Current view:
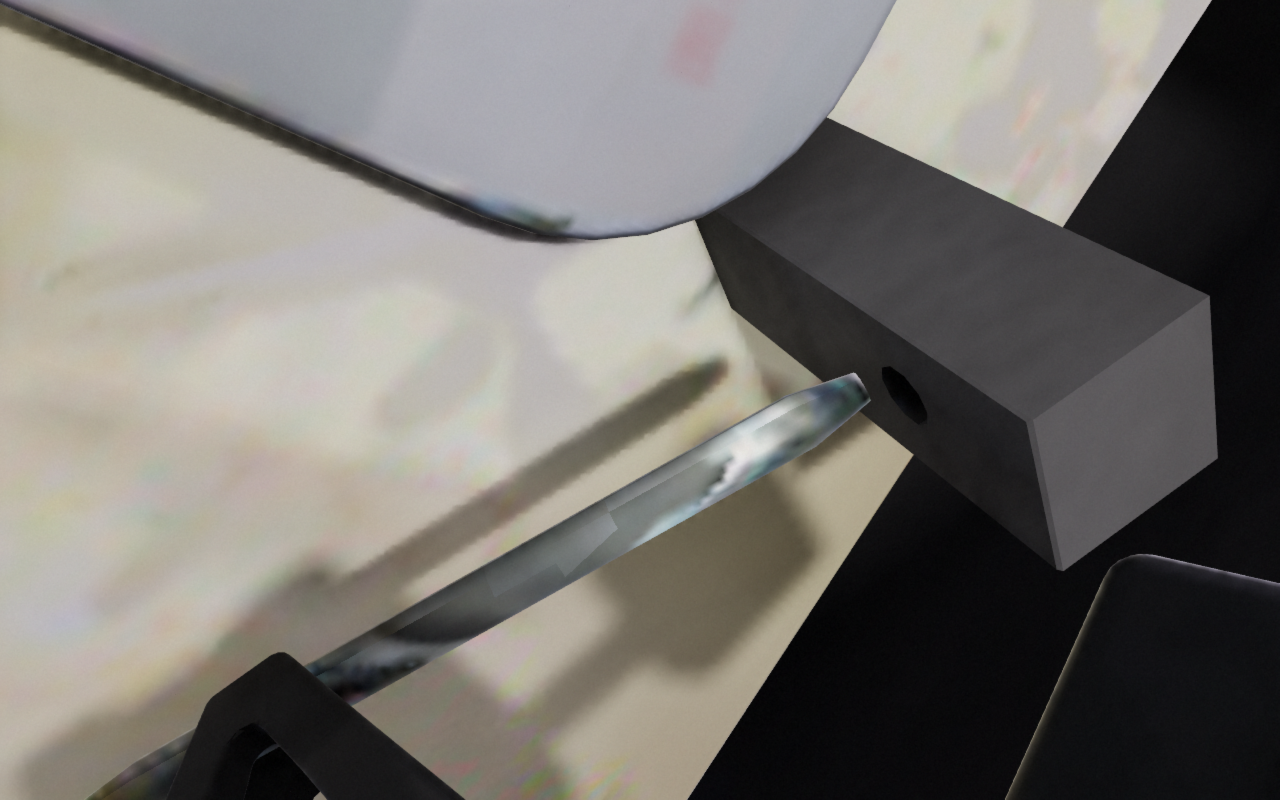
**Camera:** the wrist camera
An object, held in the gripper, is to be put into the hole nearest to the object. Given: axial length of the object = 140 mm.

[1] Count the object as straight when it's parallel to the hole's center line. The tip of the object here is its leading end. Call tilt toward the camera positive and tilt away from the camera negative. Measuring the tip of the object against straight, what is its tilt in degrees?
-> +10°
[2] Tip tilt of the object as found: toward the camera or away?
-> As found, the tip is tilted 10° toward the camera.
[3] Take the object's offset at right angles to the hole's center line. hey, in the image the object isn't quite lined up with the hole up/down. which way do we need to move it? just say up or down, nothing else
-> down
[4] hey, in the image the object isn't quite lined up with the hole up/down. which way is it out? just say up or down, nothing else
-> up
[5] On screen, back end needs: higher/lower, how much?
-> Lower, 5°
